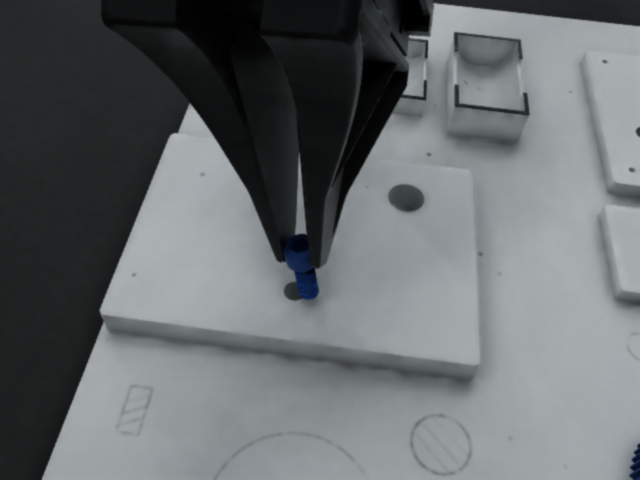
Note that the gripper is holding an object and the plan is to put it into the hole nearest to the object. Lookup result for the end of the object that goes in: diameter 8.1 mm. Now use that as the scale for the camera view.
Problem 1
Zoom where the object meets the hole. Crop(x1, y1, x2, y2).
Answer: crop(260, 240, 360, 340)
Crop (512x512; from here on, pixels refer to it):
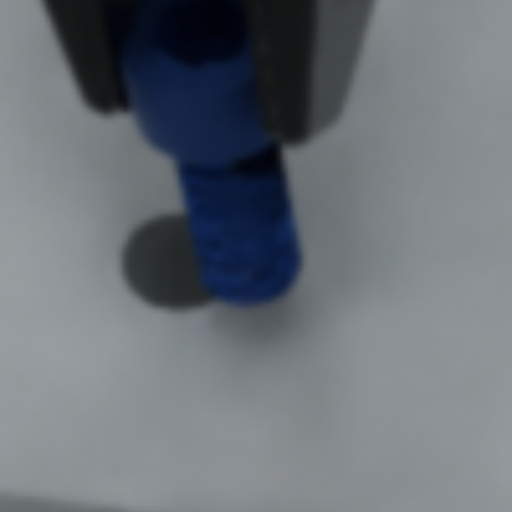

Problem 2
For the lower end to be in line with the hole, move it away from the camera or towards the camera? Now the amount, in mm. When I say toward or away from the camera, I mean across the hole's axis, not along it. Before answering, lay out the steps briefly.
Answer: Lower end at (251, 269), hole at (178, 261)
Gap along the axis ≈ 2.6 mm
Pushed straight in, it lands at (250, 287)
Its miss has a component of 23.4 px towards the camera
Scale that way ≈ 10.57 px/mm
Offset = 23.4 / 10.57 = 2.2 mm
Answer: 2.2 mm away

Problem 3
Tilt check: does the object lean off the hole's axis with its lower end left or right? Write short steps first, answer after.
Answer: Lower end at (251, 269)
20 mm back along its center line: (217, 103)
If it were straight, that would be at (260, 123)
The difference has a component of 43.2 px left
At about 13.44 px/mm, that's 43.2 / 13.44 = 3.2 mm
Its top leans asin(3.2 / 20) = 9° that way, so its lower end points right
Answer: right

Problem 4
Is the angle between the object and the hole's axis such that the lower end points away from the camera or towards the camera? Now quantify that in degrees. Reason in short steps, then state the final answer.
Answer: If it were straight, the object would be seen about 33° from end-on
It's seen about 39° from end-on
Its top leans 39 - 33 = 6° away from the camera, so its lower end points towards the camera
Answer: 6° towards

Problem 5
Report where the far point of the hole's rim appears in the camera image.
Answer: (181, 214)

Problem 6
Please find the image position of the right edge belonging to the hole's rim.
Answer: (235, 263)

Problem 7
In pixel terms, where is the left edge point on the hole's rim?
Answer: (122, 258)

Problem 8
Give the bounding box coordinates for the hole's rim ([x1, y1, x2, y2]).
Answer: [123, 214, 235, 309]

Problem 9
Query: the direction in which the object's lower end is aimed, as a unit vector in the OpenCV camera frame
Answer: [0.11, 0.68, 0.72]

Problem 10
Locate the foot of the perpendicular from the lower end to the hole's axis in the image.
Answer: (179, 243)

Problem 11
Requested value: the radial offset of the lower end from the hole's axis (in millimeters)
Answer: 6.2
